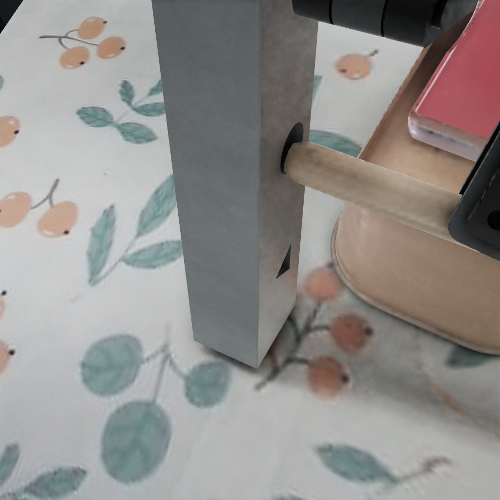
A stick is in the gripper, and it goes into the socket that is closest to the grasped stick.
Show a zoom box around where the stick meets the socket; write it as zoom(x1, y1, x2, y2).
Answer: zoom(240, 40, 480, 280)
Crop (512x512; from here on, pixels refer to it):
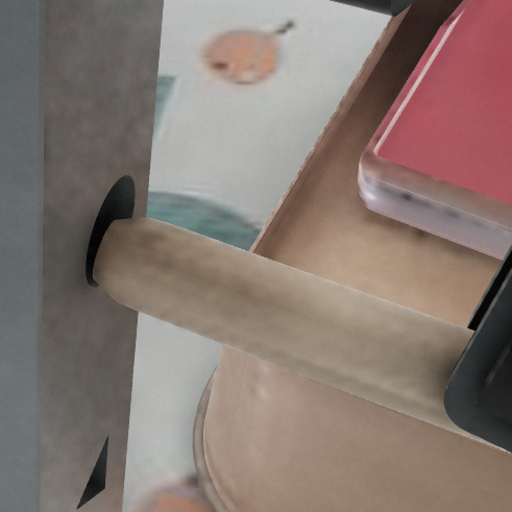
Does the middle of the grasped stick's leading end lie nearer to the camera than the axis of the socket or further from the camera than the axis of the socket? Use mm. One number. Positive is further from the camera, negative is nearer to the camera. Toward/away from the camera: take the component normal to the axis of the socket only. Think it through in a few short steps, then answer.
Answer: Leading end at (105, 249), socket at (110, 232)
Gap along the axis ≈ 1.2 mm
Pushed straight in, it lands at (98, 247)
Its miss has a component of 6.8 px nearer to the camera
Scale that way ≈ 1.89 px/mm
Offset = 6.8 / 1.89 = 3.6 mm
So: -3.6
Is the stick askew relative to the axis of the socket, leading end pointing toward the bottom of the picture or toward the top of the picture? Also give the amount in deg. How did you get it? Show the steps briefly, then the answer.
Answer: Leading end at (105, 249)
50 mm back along its center line: (408, 359)
If it were straight, that would be at (411, 349)
The difference has a component of 11.3 px toward the bottom of the picture
At about 6.77 px/mm, that's 11.3 / 6.77 = 1.7 mm
Its tail end leans asin(1.7 / 50) = 2° that way, so its leading end points toward the top of the picture
So: Up, 2°
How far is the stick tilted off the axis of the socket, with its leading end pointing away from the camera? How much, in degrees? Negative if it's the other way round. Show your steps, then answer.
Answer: If it were straight, the stick would be seen about 72° from end-on
It's seen about 77° from end-on
Its tail end leans 77 - 72 = 5° further from the camera, so its leading end points nearer to the camera
So: -5
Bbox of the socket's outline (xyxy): [85, 175, 135, 287]
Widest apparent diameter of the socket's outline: 118 px
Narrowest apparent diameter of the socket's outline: 35 px
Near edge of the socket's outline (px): (93, 225)
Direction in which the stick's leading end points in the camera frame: [-0.90, -0.37, 0.23]
